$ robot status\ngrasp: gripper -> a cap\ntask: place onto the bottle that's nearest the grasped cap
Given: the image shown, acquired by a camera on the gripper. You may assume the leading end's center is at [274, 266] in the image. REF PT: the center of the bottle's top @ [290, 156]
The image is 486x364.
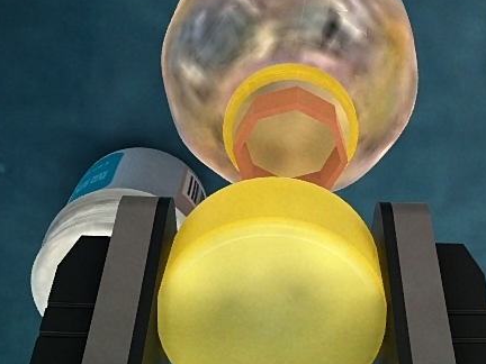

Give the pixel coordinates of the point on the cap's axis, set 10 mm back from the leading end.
[272, 308]
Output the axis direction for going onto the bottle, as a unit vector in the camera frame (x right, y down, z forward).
[-0.02, -0.38, 0.92]
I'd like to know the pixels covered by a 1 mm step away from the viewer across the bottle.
4.3
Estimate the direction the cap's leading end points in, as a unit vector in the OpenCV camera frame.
[-0.01, -0.37, 0.93]
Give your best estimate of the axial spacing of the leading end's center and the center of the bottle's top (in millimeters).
52.4 mm
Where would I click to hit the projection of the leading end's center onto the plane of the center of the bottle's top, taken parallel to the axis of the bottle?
[279, 120]
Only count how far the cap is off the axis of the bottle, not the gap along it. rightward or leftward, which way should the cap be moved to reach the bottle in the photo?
rightward
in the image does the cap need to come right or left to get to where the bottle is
right
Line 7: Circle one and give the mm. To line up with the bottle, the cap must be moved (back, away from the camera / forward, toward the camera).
Back, away from the camera, 8.0 mm
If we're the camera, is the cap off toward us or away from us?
toward us
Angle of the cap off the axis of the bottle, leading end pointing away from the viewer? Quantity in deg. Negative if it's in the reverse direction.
1.2
